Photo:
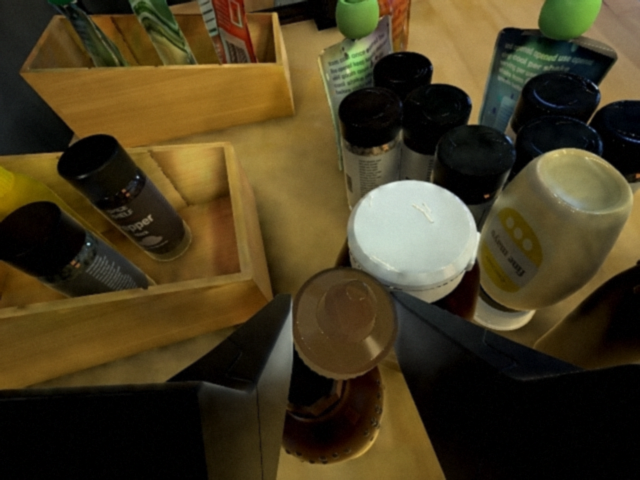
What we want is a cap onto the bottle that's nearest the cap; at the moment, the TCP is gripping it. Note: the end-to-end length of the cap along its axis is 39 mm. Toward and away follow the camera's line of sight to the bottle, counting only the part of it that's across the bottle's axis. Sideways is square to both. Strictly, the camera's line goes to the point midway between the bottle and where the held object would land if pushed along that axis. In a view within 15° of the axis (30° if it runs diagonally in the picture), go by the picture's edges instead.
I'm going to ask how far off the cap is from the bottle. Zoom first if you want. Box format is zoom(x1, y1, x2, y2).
zoom(200, 190, 440, 430)
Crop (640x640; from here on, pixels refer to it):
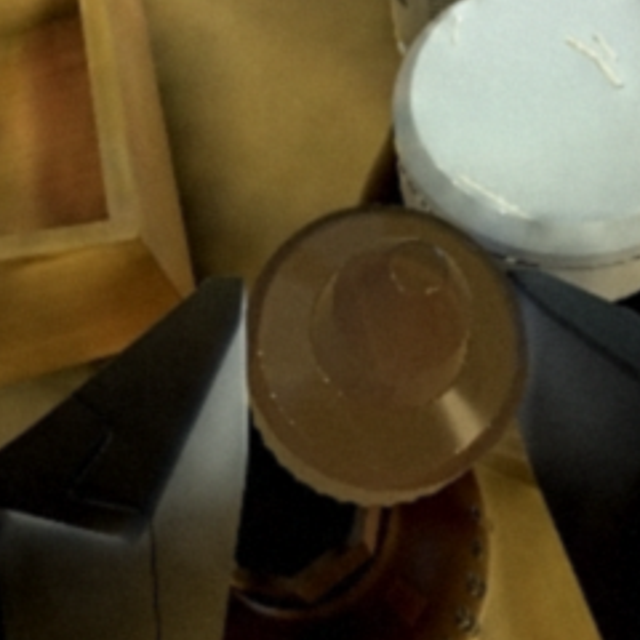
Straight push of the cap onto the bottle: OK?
No. Swing the cap's top 7° left and 10° to the far side, pivoting on its bottom. Move the cap 1.62 cm left and 0.36 cm to the near side. Then guide it straight on.
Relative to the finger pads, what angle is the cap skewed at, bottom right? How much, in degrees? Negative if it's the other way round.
0
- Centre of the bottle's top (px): (276, 479)
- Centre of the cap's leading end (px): (372, 369)
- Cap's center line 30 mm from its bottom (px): (404, 297)
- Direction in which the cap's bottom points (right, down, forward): [-0.05, 0.44, 0.90]
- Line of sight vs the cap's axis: 13°
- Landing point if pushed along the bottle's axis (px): (377, 387)
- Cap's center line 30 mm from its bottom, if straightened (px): (341, 266)
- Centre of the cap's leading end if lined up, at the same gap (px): (264, 465)
